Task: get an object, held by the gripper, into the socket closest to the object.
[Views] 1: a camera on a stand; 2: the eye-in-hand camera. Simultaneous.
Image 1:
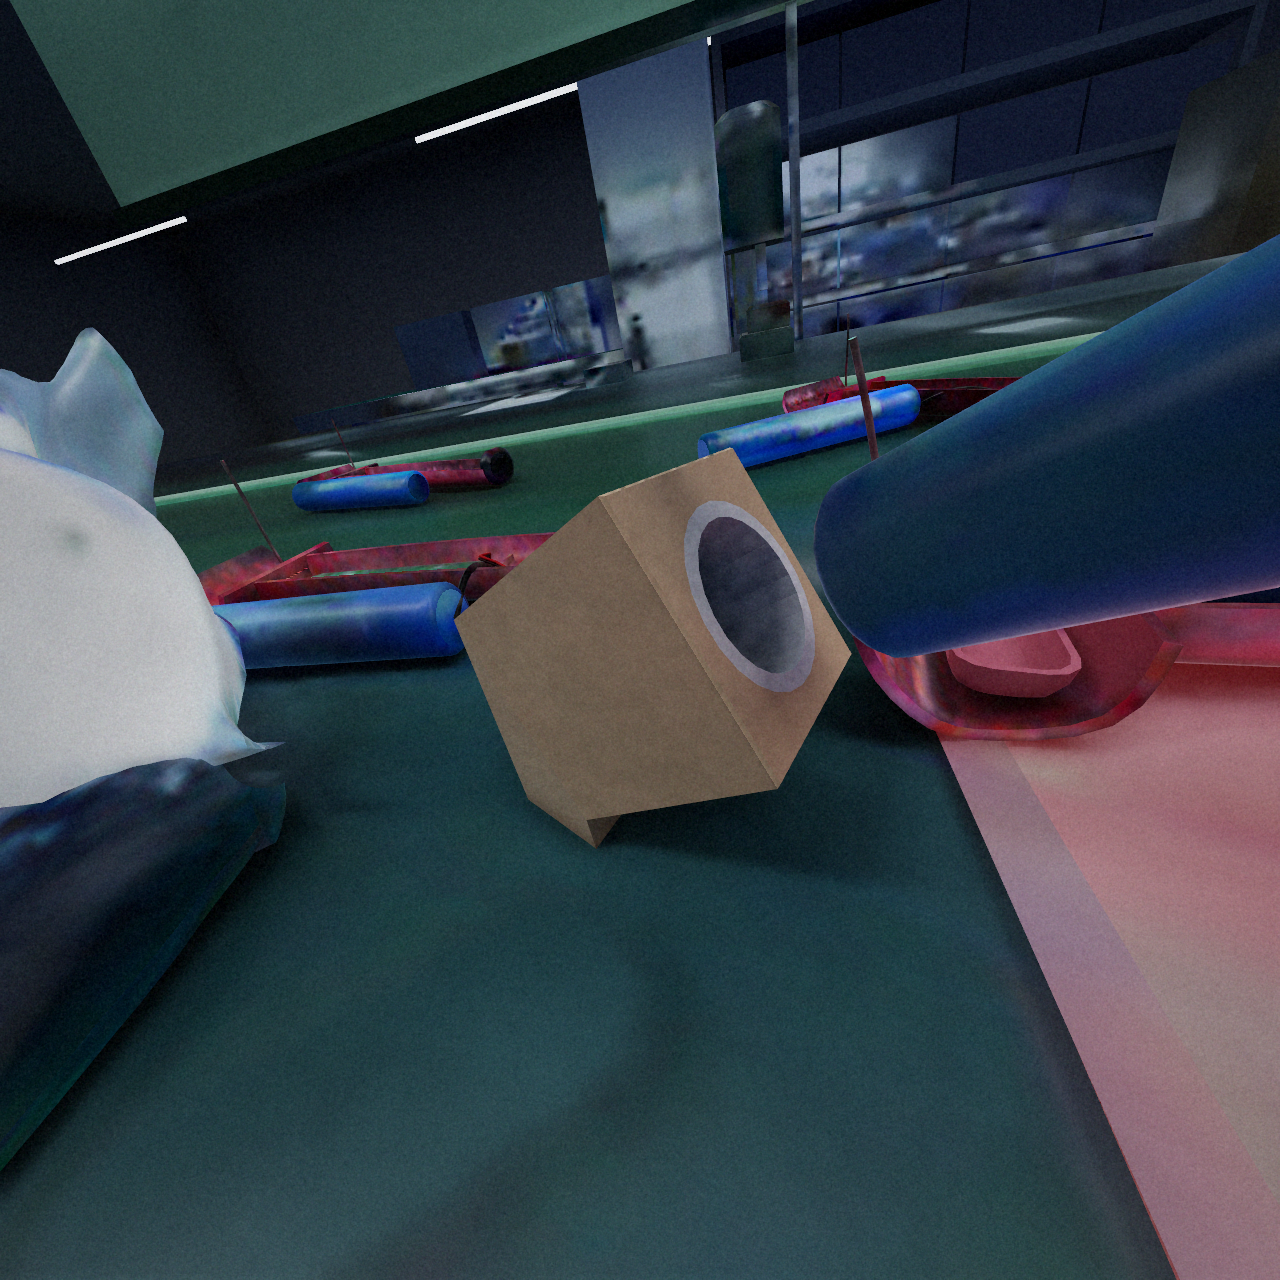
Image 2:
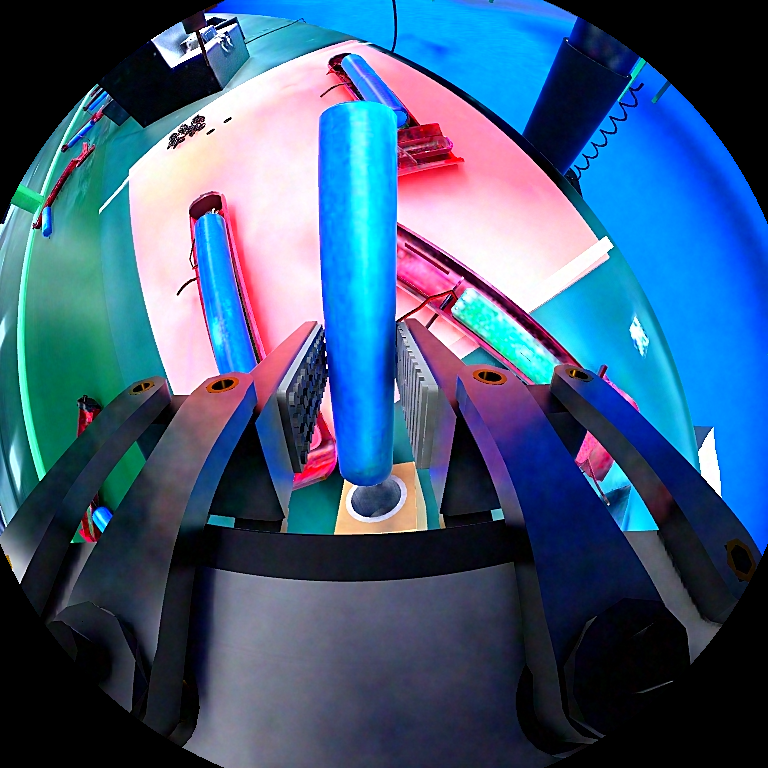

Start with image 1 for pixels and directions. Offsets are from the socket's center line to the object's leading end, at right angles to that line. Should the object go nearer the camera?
Yes
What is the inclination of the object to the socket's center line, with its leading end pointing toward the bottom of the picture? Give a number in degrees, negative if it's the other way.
-3
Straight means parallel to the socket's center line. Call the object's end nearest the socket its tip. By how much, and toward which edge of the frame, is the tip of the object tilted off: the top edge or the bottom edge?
3° toward the top edge
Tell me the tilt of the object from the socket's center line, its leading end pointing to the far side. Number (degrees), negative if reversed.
14
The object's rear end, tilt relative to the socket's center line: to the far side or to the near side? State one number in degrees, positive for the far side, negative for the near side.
-14
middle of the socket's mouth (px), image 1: (756, 592)
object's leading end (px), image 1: (869, 569)
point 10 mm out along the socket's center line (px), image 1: (814, 564)
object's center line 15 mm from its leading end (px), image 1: (990, 525)
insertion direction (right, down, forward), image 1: [-0.66, 0.33, 0.68]
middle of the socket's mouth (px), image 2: (375, 496)
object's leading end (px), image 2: (366, 469)
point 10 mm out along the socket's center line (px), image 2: (370, 483)
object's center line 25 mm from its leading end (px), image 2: (364, 427)
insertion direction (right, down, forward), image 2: [0.24, 0.85, 0.47]
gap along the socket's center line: 15.8 mm
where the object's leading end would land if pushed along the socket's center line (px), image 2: (375, 490)
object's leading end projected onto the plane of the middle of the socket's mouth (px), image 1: (770, 613)
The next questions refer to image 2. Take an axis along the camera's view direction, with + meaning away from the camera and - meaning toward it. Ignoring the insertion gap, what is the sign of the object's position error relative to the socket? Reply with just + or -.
+
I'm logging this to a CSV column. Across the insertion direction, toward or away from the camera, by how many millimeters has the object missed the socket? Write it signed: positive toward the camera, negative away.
-3.8
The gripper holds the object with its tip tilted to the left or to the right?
The tip is tilted to the left.
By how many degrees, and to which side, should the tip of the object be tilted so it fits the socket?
13° to the right
